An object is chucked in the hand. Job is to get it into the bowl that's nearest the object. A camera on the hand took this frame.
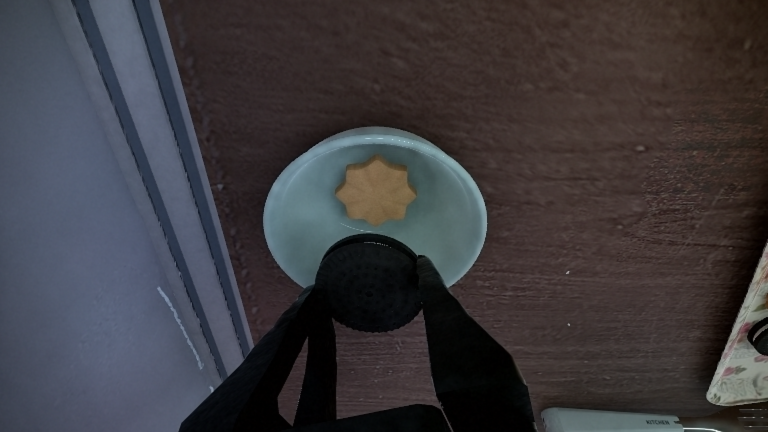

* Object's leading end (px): (372, 276)
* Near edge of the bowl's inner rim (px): (377, 143)
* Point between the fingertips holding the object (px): (372, 279)
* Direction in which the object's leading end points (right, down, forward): [0.09, -0.51, 0.86]
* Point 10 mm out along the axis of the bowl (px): (375, 252)
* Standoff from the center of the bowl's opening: 25.0 mm
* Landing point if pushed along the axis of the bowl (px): (373, 238)

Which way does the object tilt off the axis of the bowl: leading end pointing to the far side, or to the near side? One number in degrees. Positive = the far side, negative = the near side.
7

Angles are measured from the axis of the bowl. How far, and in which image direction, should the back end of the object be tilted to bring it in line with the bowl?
6° to the right

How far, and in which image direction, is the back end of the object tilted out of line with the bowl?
6° to the left
